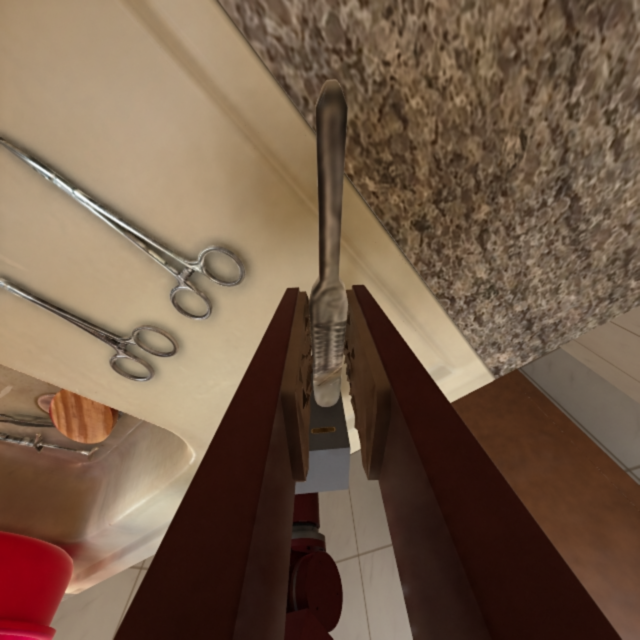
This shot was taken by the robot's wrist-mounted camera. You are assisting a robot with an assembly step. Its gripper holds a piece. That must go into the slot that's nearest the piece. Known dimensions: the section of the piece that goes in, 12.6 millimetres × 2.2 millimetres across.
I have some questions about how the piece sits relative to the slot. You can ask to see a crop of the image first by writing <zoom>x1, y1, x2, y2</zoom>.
<zoom>260, 340, 400, 480</zoom>
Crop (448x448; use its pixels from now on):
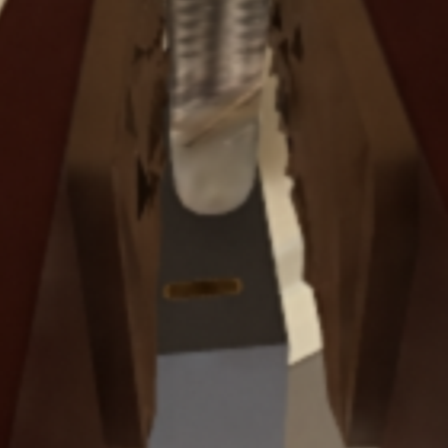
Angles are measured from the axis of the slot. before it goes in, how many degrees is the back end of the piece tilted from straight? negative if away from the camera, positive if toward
+23°
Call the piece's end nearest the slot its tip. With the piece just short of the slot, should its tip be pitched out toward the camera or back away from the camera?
Out toward the camera
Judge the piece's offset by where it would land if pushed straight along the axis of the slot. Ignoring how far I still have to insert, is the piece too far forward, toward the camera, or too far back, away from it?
It's too far back.
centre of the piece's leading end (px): (213, 210)
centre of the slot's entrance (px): (202, 288)
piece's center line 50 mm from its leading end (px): (216, 110)
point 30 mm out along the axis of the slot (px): (196, 187)
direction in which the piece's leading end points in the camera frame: [0.02, 0.55, 0.83]
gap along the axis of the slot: 19.0 mm
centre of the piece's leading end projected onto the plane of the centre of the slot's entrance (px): (216, 271)
